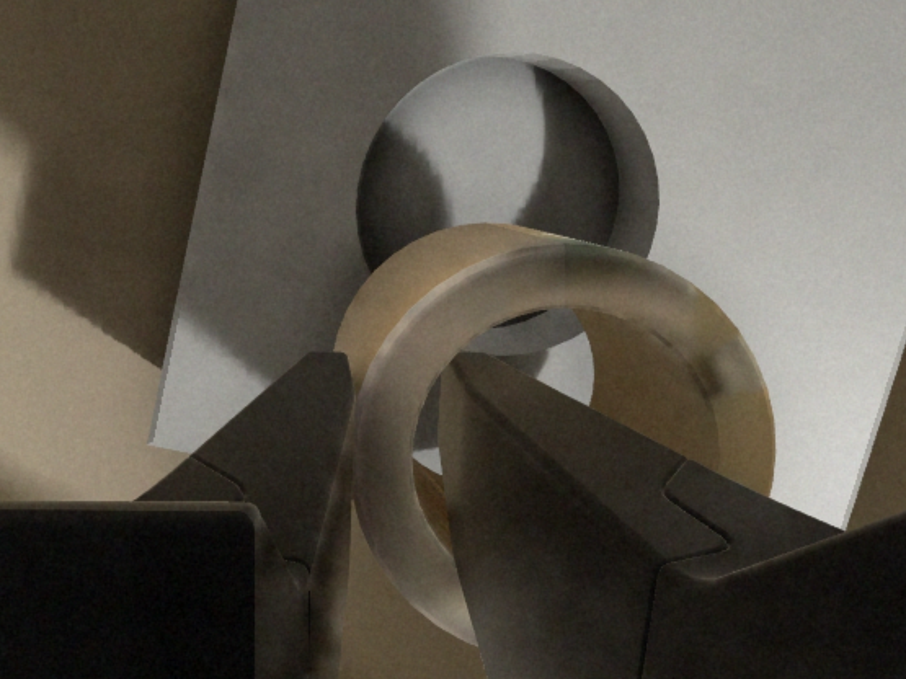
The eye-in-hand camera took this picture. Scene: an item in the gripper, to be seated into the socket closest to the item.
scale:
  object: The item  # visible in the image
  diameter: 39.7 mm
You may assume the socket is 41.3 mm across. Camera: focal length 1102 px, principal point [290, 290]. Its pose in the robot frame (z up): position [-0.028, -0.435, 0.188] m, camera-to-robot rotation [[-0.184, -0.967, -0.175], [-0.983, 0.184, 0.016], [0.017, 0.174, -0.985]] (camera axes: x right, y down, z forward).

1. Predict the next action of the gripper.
Swing the item's tail end 4° down in the image, pivoting on its leading end. Shift the item 4.6 mm right and 20.8 mm up in the image. Then slide it straight in.
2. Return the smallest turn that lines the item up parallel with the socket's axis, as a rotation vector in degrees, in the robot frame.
[0, -4, 0]
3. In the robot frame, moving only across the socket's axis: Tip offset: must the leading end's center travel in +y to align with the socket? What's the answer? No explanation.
No
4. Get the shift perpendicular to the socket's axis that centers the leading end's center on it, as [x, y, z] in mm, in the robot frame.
[19.6, -8.4, 0.0]
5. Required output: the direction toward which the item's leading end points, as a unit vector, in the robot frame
[-0.07, 0.00, -1.00]
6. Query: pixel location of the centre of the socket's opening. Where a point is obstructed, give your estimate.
[507, 207]
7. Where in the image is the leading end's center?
[485, 377]
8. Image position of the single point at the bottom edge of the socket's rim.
[502, 355]
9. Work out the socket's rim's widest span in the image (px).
309
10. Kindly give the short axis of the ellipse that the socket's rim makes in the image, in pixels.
296
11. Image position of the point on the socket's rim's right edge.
[659, 207]
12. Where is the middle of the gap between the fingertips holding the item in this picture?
[381, 402]
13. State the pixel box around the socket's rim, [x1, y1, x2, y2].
[357, 53, 658, 354]
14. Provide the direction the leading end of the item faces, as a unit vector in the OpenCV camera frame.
[-0.01, -0.11, 0.99]
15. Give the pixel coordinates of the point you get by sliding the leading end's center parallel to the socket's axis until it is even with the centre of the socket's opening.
[469, 356]
